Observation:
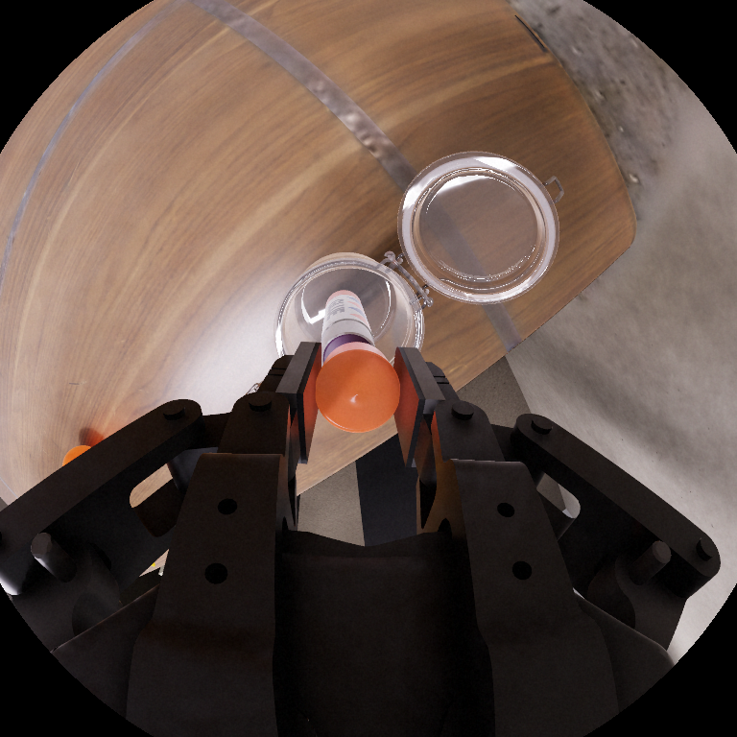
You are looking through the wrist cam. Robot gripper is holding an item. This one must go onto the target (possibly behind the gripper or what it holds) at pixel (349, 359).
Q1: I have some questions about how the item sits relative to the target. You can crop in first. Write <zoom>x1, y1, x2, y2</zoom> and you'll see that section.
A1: <zoom>260, 300, 410, 450</zoom>
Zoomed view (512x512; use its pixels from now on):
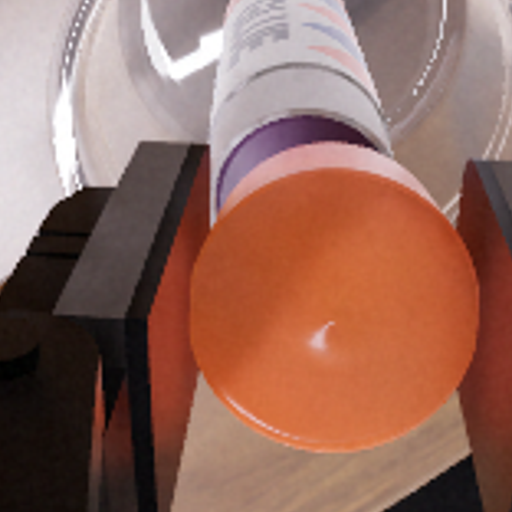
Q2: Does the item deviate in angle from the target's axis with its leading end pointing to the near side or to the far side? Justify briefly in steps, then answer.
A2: If it were straight, the item would be seen about 27° from end-on
It's seen about 12° from end-on
Its tail end leans 27 - 12 = 15° to the near side, so its leading end points to the far side
Answer: Far side
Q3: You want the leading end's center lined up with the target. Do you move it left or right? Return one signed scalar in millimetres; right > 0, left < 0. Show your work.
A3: Leading end at [329, 262], target at [304, 201]
Gap along the axis ≈ 16.6 mm
Pushed straight on, it lands at [320, 203]
Its miss has a component of 15.6 px right
Scale that way ≈ 7.82 px/mm
Offset = 15.6 / 7.82 = 2.0 mm
Answer: -2.0
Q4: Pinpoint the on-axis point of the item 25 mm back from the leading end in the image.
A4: [334, 319]
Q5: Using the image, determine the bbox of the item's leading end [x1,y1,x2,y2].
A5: [209, 142, 448, 376]
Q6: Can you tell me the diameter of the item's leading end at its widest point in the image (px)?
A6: 239 px
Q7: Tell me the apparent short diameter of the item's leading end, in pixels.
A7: 233 px
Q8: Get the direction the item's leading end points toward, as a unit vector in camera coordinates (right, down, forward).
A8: [-0.06, -0.17, 0.98]
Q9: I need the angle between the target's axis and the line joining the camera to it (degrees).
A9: 24°
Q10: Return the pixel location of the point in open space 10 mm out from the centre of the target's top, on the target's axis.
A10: [308, 234]
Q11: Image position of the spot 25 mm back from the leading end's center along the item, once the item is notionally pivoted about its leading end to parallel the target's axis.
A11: [348, 386]
